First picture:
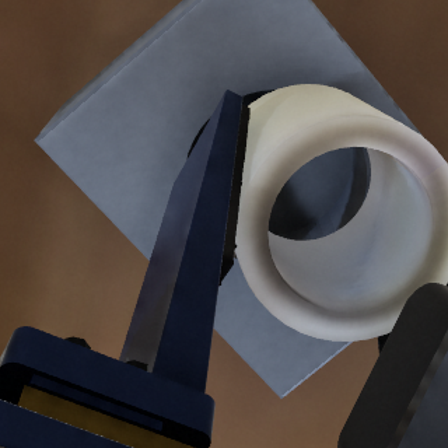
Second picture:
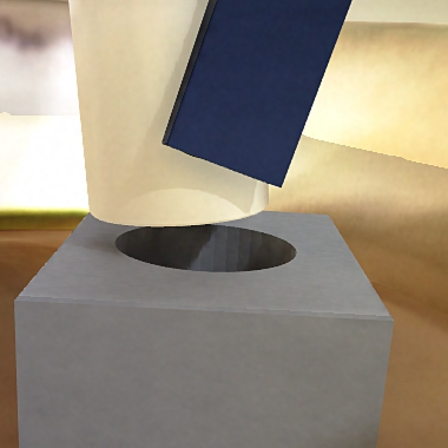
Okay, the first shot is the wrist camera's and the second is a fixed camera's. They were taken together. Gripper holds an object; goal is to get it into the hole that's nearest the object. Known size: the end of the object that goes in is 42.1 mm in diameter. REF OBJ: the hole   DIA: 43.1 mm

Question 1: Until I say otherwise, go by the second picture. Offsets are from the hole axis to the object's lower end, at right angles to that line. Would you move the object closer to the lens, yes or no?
Yes
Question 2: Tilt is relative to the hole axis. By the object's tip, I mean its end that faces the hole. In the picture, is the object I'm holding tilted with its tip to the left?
No
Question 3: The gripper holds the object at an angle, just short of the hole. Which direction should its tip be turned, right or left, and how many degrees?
Left, 6 degrees
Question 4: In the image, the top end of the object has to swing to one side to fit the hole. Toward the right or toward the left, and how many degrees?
Toward the right, 6°
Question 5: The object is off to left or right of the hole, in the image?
Left
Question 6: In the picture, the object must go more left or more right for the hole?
More right
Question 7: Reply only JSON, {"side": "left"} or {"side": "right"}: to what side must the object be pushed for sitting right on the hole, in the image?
{"side": "right"}
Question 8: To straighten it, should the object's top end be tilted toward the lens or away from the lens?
Toward the lens, 2 degrees.
